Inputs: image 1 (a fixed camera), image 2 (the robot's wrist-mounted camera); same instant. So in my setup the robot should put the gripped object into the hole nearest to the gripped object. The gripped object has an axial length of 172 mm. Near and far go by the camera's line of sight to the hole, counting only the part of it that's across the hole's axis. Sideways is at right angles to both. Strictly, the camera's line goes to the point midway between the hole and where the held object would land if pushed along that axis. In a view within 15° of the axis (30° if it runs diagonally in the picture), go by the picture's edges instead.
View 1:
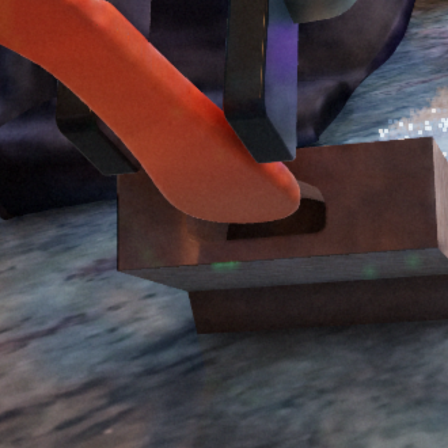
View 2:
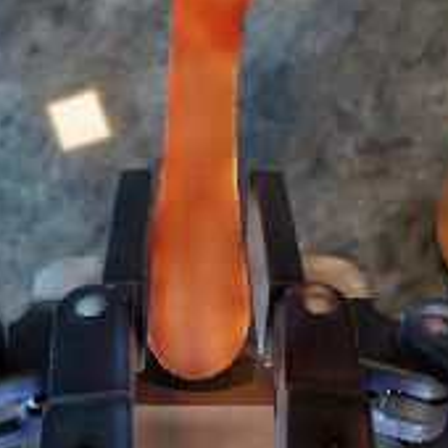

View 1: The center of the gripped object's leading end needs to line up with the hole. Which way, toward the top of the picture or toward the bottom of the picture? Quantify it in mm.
down, 0.4 mm
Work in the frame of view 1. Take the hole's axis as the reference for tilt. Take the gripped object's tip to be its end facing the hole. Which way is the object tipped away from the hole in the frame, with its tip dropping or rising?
dropping
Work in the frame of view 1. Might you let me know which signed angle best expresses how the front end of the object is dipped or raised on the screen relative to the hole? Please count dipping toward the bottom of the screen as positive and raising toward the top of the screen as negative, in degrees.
+4.3°
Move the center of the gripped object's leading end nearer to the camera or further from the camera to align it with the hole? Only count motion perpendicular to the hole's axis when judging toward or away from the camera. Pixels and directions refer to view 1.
further
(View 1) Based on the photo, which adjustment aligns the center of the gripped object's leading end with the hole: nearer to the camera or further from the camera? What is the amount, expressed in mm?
further, 0.7 mm
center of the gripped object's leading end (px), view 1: [257, 204]
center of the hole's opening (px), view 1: [255, 205]
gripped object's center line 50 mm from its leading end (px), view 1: [166, 123]
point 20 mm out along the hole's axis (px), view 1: [222, 186]
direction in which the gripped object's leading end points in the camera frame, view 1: [0.18, 0.24, 0.95]
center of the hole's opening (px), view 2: [197, 373]
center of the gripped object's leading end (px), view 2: [194, 369]
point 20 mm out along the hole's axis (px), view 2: [202, 304]
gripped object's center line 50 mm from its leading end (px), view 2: [203, 193]
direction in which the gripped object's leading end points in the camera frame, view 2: [-0.09, 0.88, 0.46]
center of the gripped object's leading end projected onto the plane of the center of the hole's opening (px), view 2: [194, 373]
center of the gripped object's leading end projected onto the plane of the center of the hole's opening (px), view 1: [258, 205]
